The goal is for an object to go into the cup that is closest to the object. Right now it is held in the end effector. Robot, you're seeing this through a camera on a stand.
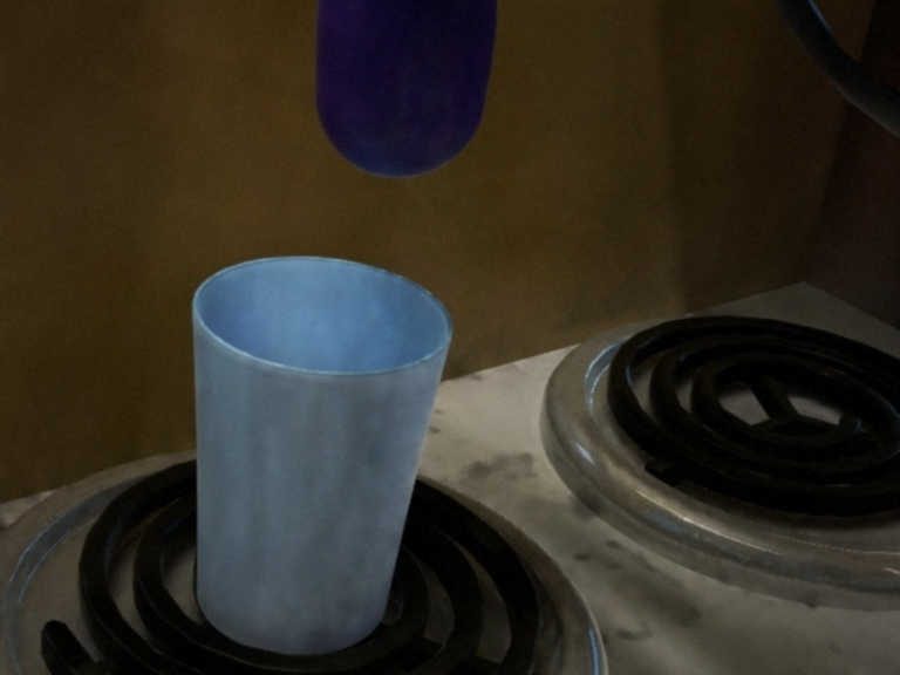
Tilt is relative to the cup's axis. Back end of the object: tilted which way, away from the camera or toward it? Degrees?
Away from the camera, 5°
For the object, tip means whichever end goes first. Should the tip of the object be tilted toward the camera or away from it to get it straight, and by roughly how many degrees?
Away from the camera, 5°
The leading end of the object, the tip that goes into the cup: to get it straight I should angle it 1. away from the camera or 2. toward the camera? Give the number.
1
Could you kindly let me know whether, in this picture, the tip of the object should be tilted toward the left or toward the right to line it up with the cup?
The tip should be tilted toward the left.
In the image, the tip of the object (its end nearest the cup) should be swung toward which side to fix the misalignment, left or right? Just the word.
left
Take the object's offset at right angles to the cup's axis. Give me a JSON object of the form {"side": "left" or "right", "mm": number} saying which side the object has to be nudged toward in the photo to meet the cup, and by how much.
{"side": "left", "mm": 10}
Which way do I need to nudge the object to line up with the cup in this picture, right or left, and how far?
Left, 10 mm
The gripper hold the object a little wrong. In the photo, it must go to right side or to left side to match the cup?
Left side
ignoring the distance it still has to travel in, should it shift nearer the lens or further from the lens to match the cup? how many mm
nearer the lens, 7 mm
